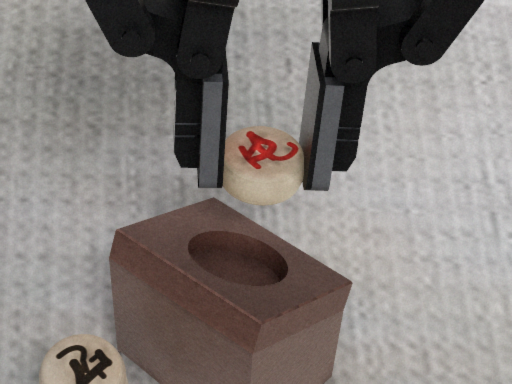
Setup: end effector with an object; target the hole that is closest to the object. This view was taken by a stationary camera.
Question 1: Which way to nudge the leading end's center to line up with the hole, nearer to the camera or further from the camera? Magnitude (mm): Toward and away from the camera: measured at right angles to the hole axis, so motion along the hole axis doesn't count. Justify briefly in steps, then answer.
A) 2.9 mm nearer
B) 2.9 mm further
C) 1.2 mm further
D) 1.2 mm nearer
Leading end at x=259, y=179, hole at x=238, y=257
Gap along the axis ≈ 24.8 mm
Pushed straight in, it lands at x=238, y=252
Its miss has a component of 4.6 px further from the camera
Scale that way ≈ 1.59 px/mm
Offset = 4.6 / 1.59 = 2.9 mm
Answer: A
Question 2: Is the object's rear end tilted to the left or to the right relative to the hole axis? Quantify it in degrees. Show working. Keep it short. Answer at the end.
Leading end at x=259, y=179
10 mm back along its center line: x=262, y=153
If it were straight, that would be at x=268, y=149
The difference has a component of 4.3 px to the left
At about 3.51 px/mm, that's 4.3 / 3.51 = 1.2 mm
Its rear end leans asin(1.2 / 10) = 7° that way, so its leading end points to the right
Answer: 7° left
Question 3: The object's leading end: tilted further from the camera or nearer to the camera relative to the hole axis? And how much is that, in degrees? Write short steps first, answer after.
If it were straight, the object would be seen about 65° from end-on
It's seen about 48° from end-on
Its rear end leans 65 - 48 = 17° nearer to the camera, so its leading end points further from the camera
Answer: 17° further
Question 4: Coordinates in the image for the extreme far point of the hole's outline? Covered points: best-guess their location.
x=244, y=234
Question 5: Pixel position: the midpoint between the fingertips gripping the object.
x=262, y=152
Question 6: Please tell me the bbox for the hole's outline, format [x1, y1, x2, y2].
[188, 230, 287, 285]
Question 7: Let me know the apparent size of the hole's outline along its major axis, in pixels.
103
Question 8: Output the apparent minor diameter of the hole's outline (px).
49
